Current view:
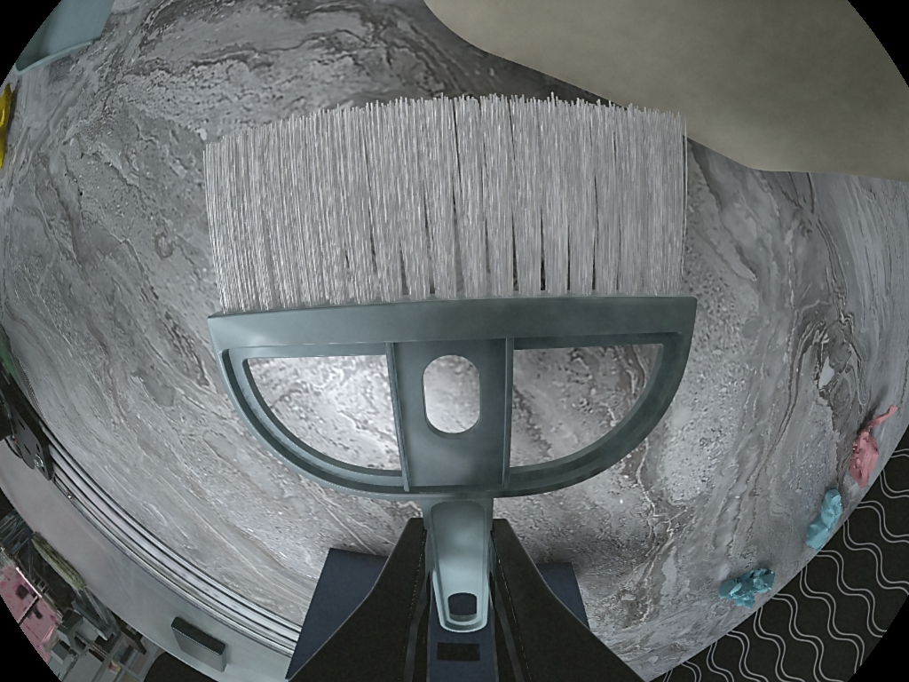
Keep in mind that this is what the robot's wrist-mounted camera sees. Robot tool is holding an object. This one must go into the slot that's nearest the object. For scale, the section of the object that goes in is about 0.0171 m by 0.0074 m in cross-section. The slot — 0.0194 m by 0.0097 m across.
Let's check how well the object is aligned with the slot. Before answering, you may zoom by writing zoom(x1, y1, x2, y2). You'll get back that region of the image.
zoom(400, 482, 600, 682)
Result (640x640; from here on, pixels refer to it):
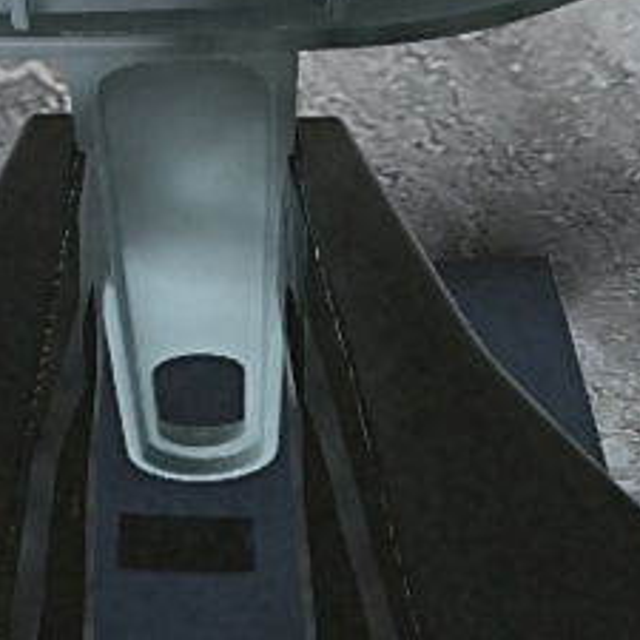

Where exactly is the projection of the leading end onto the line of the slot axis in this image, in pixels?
(210, 444)

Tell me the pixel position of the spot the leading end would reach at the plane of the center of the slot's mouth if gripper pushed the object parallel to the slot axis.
(182, 554)

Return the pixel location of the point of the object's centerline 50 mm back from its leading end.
(184, 230)

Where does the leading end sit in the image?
(205, 456)

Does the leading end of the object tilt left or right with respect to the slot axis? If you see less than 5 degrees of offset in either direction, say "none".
Right

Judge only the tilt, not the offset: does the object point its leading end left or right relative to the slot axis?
Right

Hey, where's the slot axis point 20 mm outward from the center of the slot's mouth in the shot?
(199, 490)

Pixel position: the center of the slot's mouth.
(186, 543)

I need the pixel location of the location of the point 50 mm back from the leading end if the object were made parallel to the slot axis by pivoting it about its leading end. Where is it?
(255, 218)

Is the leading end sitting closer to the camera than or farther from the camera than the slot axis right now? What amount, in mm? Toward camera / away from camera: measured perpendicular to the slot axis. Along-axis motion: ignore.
Closer, 2 mm

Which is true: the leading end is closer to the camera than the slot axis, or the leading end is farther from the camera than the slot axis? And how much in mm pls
Closer, 2 mm

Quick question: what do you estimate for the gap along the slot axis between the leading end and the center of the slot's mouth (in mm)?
34 mm

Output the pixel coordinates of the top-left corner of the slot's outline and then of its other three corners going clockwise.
(119, 512), (254, 517), (256, 572), (116, 568)

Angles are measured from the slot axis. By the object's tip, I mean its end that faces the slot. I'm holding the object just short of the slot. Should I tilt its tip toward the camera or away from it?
Toward the camera.

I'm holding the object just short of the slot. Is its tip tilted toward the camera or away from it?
Away from the camera.
